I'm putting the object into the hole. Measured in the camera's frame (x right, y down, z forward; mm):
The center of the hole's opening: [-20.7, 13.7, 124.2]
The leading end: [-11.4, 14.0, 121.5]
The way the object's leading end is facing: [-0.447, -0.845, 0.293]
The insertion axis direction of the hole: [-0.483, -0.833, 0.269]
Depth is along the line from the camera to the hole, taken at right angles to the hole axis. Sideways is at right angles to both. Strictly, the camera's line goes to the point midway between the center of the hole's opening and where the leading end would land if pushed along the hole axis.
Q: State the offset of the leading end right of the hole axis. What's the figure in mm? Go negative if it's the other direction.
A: 8
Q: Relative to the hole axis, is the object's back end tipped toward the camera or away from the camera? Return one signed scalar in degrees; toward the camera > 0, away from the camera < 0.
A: 1
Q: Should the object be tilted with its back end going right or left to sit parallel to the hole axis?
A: Right
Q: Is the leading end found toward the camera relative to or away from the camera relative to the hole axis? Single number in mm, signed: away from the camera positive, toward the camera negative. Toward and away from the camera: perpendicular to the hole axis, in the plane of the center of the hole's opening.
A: -3
